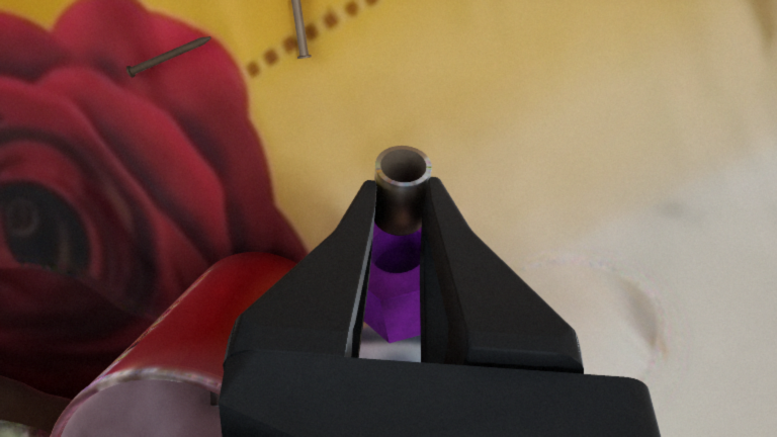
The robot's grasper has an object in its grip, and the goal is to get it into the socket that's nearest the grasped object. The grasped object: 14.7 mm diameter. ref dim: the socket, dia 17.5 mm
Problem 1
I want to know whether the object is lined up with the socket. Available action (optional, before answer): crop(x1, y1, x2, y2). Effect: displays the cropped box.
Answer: crop(330, 150, 490, 310)
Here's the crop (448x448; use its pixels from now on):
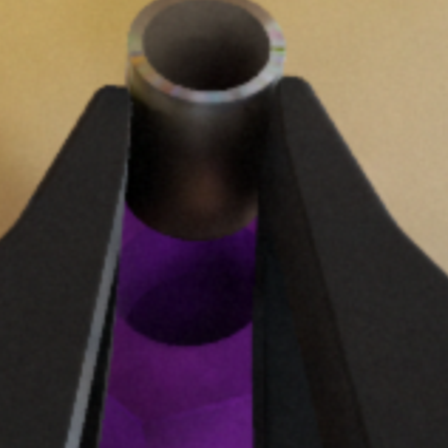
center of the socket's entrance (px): (191, 278)
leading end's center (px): (193, 183)
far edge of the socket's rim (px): (182, 214)
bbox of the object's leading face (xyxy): [120, 129, 267, 240]
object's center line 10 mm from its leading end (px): (199, 116)
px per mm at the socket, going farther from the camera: 7.5
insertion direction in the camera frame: [0.10, 0.62, 0.78]
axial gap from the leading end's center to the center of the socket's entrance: 16.5 mm
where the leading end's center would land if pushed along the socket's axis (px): (207, 280)
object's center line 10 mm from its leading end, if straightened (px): (184, 118)

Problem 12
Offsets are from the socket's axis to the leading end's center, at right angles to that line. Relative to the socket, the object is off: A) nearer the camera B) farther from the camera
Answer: A

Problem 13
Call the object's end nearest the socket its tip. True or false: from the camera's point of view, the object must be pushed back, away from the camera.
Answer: True

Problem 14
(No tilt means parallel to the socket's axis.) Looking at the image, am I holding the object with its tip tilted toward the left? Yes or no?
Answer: Yes

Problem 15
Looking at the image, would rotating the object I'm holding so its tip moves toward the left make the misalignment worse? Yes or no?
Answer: Yes

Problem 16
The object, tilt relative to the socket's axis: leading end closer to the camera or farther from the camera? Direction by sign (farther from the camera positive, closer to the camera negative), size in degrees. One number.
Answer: 0
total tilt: 9°
